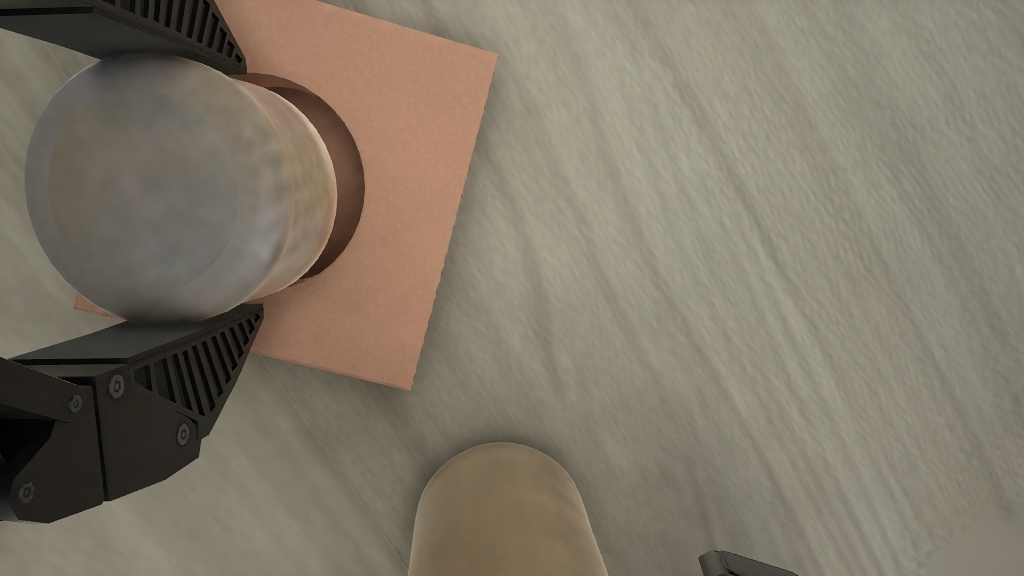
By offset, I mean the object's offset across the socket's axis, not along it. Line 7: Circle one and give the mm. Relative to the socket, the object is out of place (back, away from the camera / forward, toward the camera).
Back, away from the camera, 4 mm
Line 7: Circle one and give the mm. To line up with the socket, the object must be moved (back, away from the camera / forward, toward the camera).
Forward, toward the camera, 4 mm
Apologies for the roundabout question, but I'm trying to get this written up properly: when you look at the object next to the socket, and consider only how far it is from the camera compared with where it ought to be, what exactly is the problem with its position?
It's too far from the camera
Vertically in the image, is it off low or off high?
Low
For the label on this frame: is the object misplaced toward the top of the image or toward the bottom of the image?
Bottom
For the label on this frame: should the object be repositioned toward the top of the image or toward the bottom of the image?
Top
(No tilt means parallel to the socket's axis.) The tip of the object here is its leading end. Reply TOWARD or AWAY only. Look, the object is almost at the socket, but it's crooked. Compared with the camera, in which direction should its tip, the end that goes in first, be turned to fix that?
AWAY
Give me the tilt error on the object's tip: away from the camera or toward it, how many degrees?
Toward the camera, 9°
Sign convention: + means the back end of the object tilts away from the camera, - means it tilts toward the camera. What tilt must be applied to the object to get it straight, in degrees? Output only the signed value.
-9
